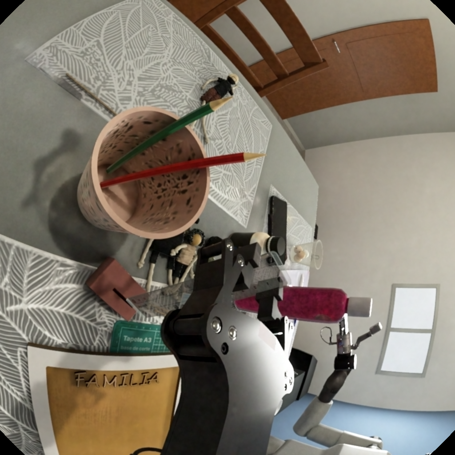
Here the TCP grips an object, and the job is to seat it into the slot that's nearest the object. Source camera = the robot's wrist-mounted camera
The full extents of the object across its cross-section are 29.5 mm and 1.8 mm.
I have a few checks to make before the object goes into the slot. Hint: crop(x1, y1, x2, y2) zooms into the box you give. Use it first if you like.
crop(80, 260, 230, 410)
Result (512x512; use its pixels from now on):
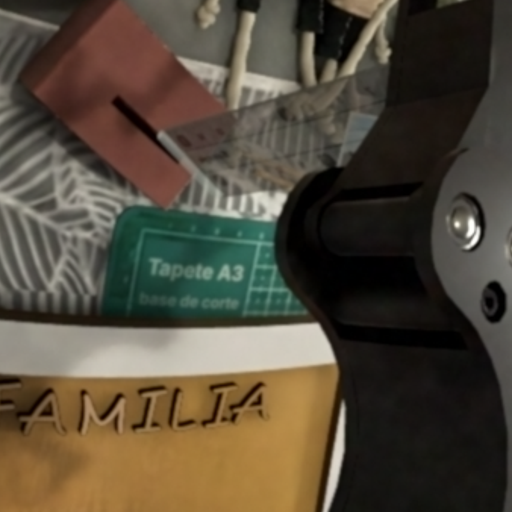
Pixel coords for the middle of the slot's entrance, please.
(148, 130)
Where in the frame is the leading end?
(186, 165)
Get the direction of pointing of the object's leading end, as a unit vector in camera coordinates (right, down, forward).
[-0.82, 0.37, 0.43]
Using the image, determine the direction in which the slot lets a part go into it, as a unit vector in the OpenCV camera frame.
[-0.75, 0.02, 0.66]
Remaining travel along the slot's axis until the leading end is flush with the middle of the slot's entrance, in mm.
3 mm
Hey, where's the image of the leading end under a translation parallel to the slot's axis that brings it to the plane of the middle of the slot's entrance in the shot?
(183, 163)
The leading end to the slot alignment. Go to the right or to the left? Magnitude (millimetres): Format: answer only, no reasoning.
11 mm left
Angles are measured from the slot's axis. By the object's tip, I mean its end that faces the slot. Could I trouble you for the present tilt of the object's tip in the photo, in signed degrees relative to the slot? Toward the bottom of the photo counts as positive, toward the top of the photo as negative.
+21°
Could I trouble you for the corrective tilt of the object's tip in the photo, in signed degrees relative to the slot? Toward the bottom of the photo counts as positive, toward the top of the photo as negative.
-21°
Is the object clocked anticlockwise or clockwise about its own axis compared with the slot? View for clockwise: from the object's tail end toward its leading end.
Clockwise
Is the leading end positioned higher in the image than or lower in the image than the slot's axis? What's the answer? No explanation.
Lower
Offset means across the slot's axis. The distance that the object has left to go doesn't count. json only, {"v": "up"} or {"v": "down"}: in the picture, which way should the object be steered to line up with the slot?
{"v": "up"}
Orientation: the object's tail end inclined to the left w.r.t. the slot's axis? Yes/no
No
